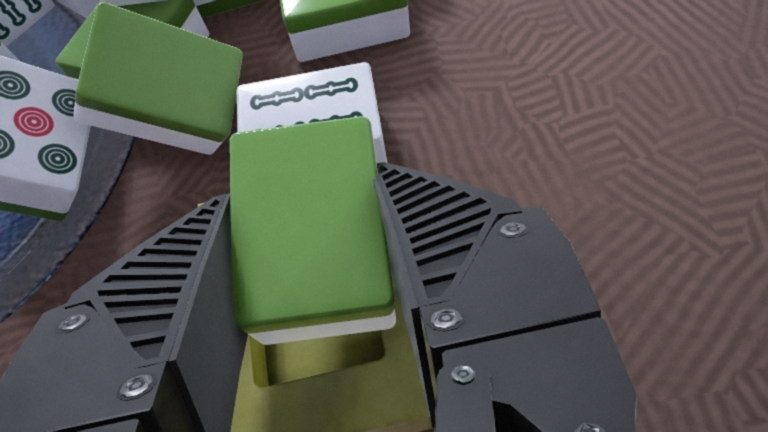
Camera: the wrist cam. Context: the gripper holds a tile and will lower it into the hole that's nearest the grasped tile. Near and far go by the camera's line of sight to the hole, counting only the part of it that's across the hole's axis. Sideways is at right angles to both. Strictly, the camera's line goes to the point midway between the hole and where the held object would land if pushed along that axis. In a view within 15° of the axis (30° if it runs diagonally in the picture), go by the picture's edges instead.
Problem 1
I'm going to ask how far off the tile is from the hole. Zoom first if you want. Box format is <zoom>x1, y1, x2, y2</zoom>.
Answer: <zoom>150, 32, 550, 432</zoom>
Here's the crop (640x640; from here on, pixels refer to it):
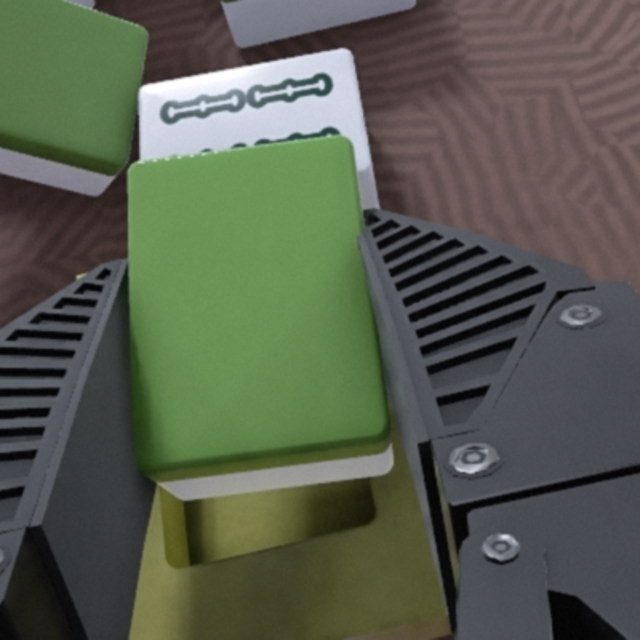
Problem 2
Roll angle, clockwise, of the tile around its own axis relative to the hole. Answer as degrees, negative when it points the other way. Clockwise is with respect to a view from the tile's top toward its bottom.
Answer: 5.2
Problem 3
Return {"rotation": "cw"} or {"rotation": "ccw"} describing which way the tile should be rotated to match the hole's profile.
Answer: {"rotation": "ccw"}
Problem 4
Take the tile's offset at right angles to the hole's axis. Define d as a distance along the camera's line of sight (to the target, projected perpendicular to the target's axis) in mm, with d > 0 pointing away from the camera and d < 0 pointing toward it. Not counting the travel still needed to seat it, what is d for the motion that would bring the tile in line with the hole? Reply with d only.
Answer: -2.5
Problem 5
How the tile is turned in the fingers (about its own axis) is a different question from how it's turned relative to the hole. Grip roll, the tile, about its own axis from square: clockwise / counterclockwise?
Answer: clockwise
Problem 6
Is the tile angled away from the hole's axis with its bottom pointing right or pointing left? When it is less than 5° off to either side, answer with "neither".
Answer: neither
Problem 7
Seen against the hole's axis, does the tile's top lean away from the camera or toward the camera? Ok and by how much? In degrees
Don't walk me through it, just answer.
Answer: toward, 5.6°
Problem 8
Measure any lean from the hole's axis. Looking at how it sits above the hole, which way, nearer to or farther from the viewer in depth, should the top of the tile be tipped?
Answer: Away from the viewer
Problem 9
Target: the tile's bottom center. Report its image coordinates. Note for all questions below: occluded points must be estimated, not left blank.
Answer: x=274, y=345
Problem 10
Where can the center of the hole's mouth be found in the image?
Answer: x=251, y=409
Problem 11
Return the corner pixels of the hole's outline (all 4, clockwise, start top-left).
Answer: x=142, y=311, x=325, y=268, x=378, y=522, x=166, y=571
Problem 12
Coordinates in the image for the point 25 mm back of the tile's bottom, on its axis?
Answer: x=248, y=288
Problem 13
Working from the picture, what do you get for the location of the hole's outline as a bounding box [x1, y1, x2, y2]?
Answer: [142, 268, 378, 571]
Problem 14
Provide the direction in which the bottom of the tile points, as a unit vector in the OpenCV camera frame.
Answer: [0.04, 0.39, 0.92]
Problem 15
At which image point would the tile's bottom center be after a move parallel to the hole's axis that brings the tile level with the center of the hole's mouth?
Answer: x=288, y=373
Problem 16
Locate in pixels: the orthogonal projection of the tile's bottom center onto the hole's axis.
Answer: x=234, y=383
